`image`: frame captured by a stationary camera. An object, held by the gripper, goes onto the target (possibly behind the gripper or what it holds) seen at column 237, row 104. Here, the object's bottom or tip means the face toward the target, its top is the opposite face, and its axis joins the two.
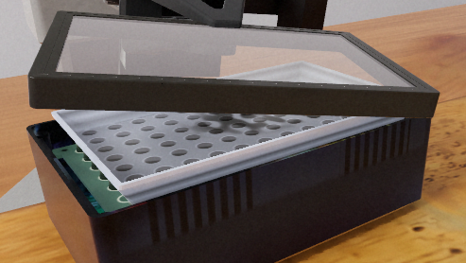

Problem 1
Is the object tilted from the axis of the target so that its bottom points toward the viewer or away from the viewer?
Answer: away
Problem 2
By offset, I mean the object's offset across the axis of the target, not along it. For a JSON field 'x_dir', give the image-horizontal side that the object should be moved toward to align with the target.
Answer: right
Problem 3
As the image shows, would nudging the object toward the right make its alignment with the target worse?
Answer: No
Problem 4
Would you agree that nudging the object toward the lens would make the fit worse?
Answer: No
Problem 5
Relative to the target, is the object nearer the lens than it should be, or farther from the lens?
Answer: Farther
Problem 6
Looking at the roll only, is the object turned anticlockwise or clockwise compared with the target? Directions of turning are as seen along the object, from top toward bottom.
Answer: clockwise
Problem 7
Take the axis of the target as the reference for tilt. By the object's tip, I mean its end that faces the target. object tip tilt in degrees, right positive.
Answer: -9
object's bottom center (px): (230, 72)
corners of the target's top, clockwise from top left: (49, 111), (302, 60), (423, 98), (117, 187)
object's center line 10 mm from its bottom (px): (232, 47)
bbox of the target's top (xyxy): [49, 60, 423, 187]
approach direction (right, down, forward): [0.03, 0.92, 0.39]
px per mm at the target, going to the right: 2.4
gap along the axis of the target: 13.1 mm
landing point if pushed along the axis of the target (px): (232, 102)
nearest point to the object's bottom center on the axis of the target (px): (235, 73)
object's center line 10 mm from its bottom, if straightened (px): (229, 47)
